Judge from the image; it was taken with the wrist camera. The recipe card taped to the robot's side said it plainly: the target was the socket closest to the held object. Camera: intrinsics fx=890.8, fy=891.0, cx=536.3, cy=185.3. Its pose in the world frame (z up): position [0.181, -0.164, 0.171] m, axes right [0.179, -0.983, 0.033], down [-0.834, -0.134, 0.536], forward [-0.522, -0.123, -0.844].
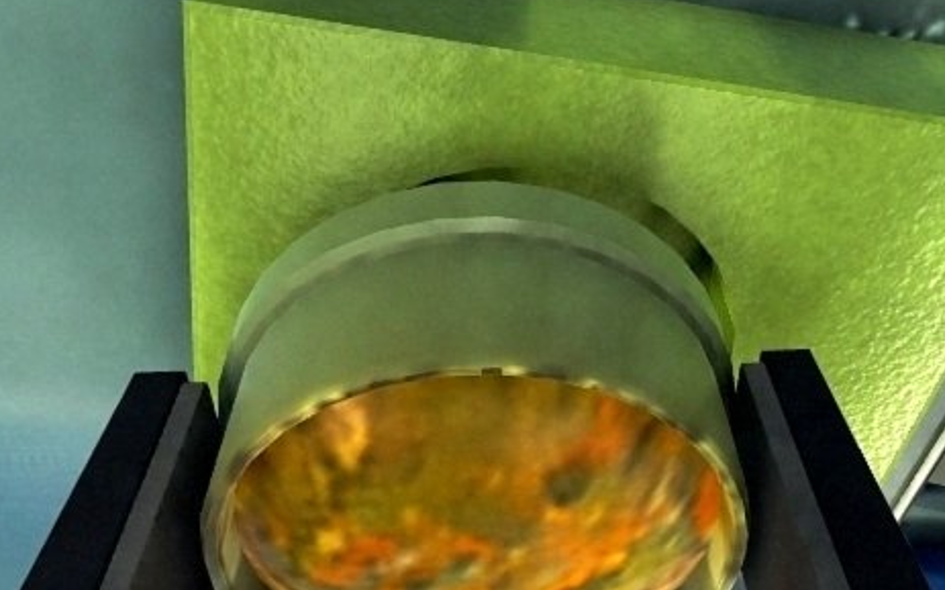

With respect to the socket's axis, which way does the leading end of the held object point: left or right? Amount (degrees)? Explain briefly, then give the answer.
Leading end at [481, 381]
30 mm back along its center line: [480, 556]
If it were straight, that would be at [476, 556]
The difference has a component of 3.9 px right
At about 8.08 px/mm, that's 3.9 / 8.08 = 0.5 mm
Its rear end leans asin(0.5 / 30) = 1° that way, so its leading end points left
So: 1 degree left
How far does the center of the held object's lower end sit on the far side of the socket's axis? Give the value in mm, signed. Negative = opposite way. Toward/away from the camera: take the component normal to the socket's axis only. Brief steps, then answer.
Leading end at [481, 381], socket at [515, 354]
Gap along the axis ≈ 13.8 mm
Pushed straight in, it lands at [482, 321]
Its miss has a component of 32.6 px closer to the camera
Scale that way ≈ 4.49 px/mm
Offset = 32.6 / 4.49 = 7.3 mm
So: -7.3
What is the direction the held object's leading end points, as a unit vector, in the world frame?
[0.00, 0.02, -1.00]
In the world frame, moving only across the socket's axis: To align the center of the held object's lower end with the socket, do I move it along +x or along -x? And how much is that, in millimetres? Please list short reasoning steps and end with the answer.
Move right ≈ 5.4 mm, along [0.15, -0.99, 0.00]
Move farther from the camera ≈ 7.3 mm, along [-0.99, -0.15, 0.00]
x: 5.4 × 0.15 + 7.3 × -0.99 = -6.4 mm
So: 6.4 mm -x
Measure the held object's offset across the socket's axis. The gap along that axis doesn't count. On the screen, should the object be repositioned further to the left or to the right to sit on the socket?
It should be repositioned further to the right.
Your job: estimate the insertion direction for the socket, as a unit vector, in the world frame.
[0.00, 0.00, -1.00]
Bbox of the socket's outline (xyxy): [293, 167, 732, 498]
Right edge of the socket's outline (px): [732, 353]
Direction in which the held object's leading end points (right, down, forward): [-0.05, -0.53, 0.84]
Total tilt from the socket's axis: 1 degree
